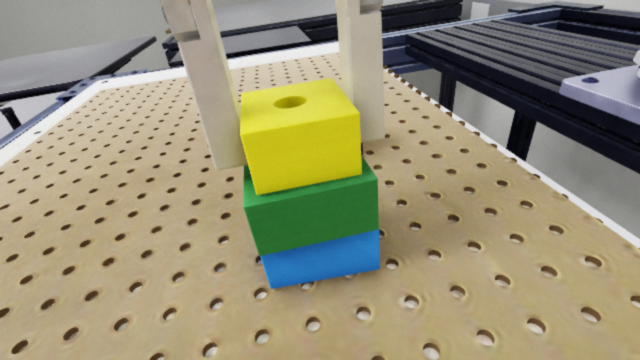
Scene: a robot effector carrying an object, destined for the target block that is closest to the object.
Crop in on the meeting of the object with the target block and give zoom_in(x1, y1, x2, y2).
zoom_in(190, 80, 440, 330)
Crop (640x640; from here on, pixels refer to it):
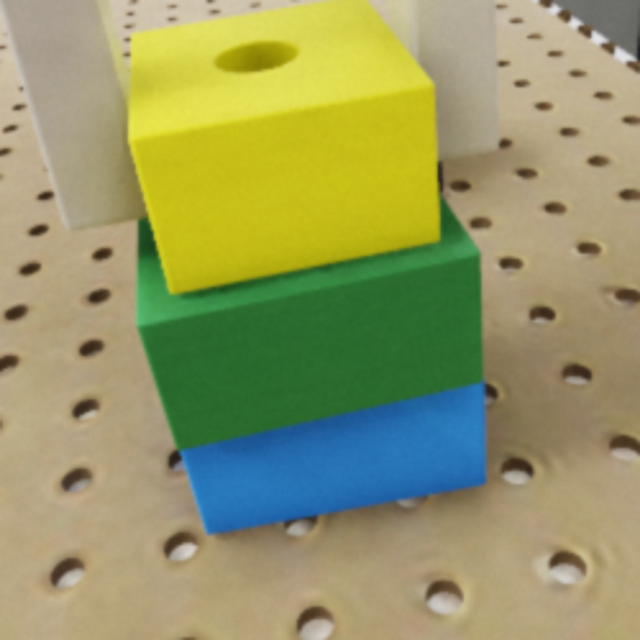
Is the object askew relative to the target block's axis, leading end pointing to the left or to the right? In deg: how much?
Left, 1°
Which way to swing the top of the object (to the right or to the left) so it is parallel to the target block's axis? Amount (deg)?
Left, 1°
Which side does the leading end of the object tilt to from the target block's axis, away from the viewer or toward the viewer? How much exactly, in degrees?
0°
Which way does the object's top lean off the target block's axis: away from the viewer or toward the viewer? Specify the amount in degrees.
0°
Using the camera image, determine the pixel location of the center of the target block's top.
[286, 201]
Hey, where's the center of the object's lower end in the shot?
[287, 197]
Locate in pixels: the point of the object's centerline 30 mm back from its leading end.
[264, 54]
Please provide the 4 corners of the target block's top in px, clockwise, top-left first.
[136, 162], [394, 114], [482, 253], [132, 326]
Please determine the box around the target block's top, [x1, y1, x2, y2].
[132, 114, 482, 326]
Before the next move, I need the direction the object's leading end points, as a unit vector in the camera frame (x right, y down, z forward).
[0.10, 0.82, 0.56]
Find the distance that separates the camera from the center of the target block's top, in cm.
16.6 cm
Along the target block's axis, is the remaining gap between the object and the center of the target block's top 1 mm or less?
Yes
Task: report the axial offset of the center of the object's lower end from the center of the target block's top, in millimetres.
1 mm
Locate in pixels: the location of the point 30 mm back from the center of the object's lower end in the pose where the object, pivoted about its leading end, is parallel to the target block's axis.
[263, 54]
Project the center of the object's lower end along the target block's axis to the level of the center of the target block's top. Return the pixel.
[288, 201]
